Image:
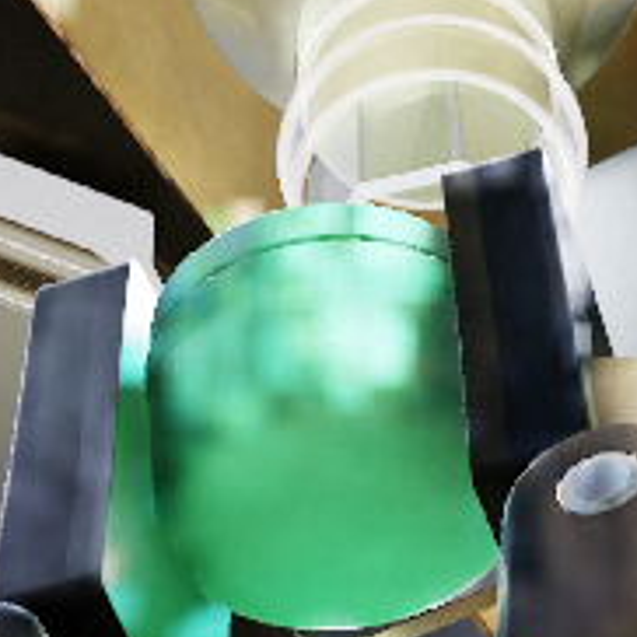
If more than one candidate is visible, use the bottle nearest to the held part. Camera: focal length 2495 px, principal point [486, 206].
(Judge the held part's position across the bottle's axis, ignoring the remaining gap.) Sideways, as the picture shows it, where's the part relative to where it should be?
Too far left
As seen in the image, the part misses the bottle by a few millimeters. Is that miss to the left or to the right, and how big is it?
To the left, 8.7 mm
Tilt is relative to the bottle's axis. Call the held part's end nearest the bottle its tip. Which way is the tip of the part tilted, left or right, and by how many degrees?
Left, 4 degrees
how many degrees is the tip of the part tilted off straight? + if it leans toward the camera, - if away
+12°
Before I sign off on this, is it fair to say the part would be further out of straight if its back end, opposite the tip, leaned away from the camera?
Yes
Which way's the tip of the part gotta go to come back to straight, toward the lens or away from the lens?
Away
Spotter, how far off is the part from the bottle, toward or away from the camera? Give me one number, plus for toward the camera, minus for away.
+4.3 mm
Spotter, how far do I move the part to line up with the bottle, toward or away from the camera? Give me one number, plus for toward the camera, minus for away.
-4.3 mm
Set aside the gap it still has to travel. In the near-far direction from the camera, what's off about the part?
It's too near the camera.
